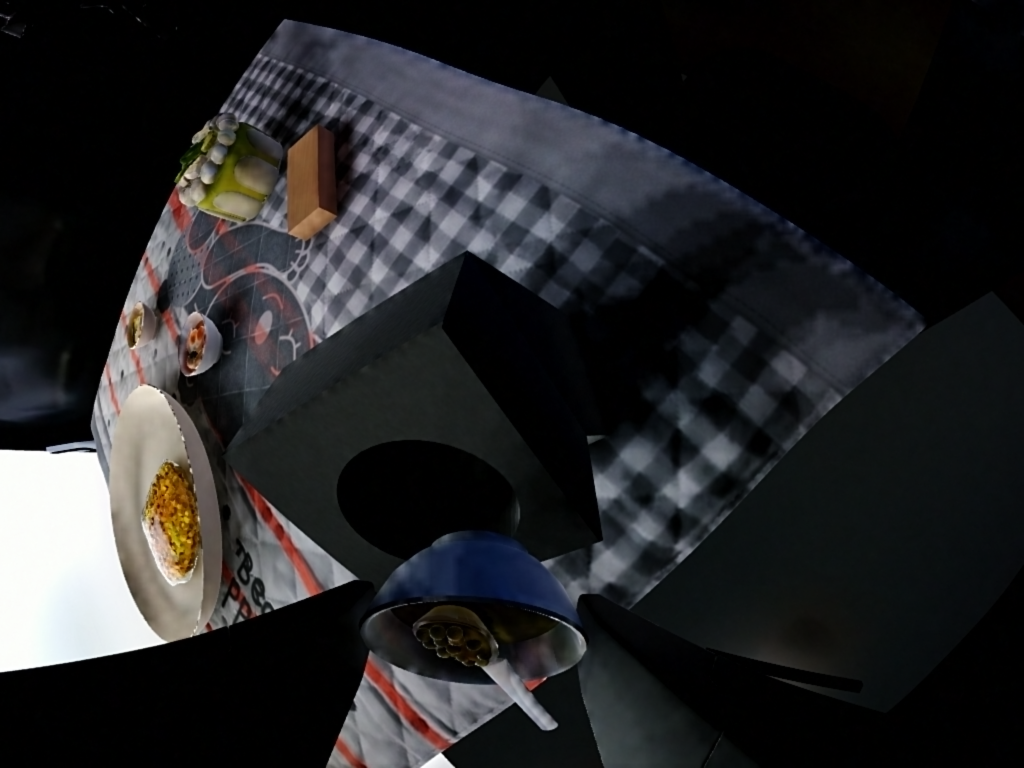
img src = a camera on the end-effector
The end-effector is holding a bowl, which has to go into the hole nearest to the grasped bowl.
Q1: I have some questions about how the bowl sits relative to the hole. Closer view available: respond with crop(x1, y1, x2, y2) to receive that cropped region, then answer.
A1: crop(190, 188, 770, 768)
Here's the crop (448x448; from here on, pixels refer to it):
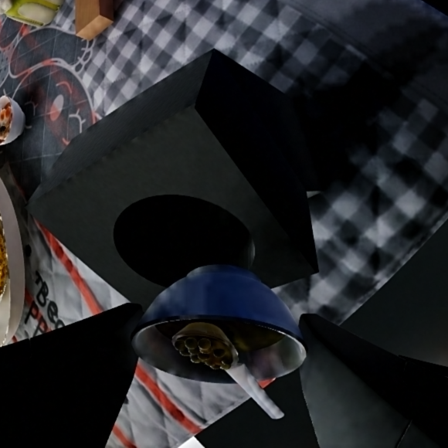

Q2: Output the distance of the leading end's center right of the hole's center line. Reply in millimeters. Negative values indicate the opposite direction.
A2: 12.4

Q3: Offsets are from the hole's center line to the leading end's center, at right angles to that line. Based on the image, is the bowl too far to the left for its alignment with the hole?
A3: No

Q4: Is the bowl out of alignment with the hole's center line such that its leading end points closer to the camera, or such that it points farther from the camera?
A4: Closer

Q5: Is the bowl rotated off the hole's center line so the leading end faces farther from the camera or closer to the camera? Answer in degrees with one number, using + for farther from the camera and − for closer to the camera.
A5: -3

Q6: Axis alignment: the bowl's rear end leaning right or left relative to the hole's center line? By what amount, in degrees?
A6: Right, 1°
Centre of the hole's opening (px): (182, 249)
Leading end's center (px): (223, 287)
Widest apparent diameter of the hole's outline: 143 px
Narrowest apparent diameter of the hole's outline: 94 px
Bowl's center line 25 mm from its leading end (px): (217, 376)
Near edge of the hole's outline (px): (187, 196)
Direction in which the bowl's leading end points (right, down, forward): [0.02, -0.59, 0.80]
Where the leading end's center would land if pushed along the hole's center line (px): (226, 251)
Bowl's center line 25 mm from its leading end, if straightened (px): (216, 374)
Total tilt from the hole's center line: 3°
